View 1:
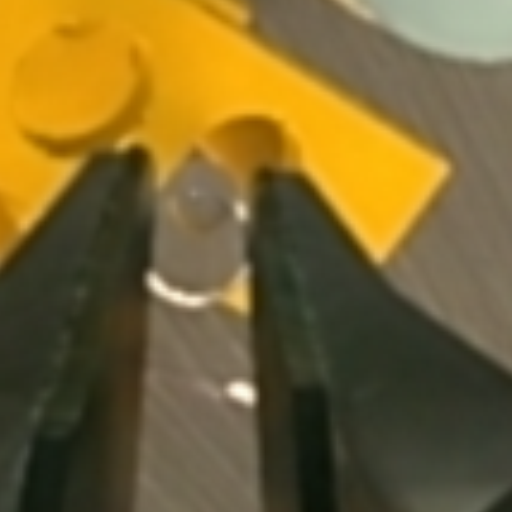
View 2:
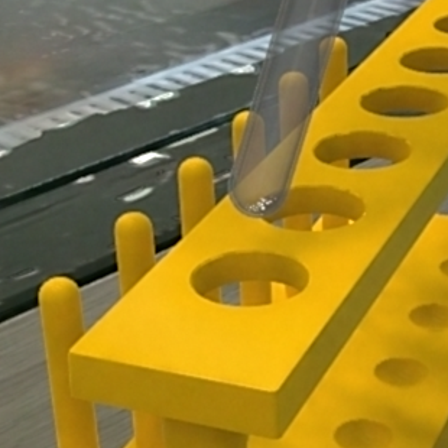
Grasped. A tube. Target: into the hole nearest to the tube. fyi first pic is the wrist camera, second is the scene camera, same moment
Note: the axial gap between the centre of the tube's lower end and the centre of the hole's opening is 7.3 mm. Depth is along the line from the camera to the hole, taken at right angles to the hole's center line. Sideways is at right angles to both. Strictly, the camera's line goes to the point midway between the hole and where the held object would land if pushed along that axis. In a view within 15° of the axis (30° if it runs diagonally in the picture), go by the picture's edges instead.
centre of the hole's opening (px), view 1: (241, 178)
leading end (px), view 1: (201, 196)
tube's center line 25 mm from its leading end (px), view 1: (200, 208)
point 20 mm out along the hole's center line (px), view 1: (299, 240)
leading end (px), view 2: (249, 216)
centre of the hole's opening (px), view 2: (250, 276)
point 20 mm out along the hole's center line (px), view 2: (245, 176)
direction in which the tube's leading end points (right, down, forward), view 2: [-0.29, 0.96, -0.01]
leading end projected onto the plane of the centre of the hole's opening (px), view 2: (251, 251)
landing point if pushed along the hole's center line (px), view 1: (182, 174)
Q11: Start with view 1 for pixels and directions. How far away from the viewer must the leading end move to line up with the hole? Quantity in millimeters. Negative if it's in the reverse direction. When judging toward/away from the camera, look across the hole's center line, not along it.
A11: 8.2
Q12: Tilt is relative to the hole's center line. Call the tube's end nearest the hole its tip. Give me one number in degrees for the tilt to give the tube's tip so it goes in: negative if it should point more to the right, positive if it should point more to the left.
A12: +2°
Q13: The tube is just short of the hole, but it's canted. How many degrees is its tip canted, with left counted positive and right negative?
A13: -2°
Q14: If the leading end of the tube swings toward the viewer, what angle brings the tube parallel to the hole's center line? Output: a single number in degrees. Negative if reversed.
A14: 35
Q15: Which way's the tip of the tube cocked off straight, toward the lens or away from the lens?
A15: Away
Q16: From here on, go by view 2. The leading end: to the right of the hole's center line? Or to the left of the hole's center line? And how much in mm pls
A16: 0.3 mm right
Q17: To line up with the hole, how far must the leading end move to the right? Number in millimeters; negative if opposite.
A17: -0.3
